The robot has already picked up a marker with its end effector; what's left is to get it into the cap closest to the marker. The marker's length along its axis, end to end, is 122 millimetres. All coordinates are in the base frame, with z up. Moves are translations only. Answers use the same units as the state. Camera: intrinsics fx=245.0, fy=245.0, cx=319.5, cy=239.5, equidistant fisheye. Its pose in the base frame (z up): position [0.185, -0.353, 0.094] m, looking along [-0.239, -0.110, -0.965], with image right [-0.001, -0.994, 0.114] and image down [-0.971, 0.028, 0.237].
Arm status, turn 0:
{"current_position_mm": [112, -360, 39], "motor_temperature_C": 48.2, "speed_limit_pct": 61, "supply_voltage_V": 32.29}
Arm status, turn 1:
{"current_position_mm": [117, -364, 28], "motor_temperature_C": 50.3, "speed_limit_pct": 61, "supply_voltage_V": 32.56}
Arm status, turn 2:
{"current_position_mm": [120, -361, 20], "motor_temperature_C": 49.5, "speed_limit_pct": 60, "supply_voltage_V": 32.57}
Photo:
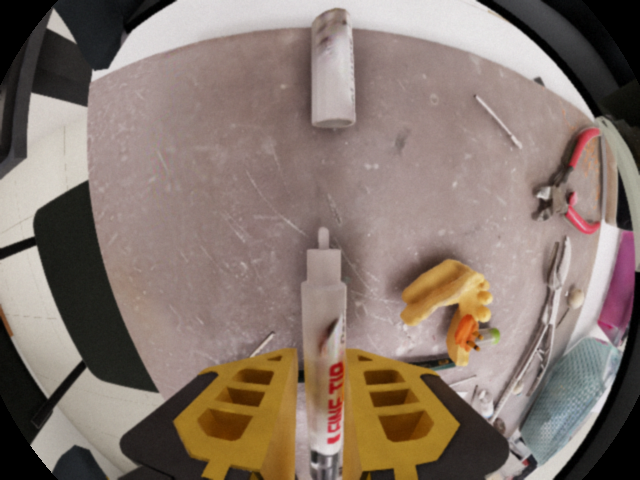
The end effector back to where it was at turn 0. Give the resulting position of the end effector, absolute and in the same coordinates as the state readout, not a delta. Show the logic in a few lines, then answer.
Now at [120, -361, 20]
Move by [-8, 1, 19]
x: 120 - 8 = 112
y: -361 + 1 = -360
z: 20 + 19 = 39
Answer: [112, -360, 39]

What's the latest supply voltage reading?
32.57 V
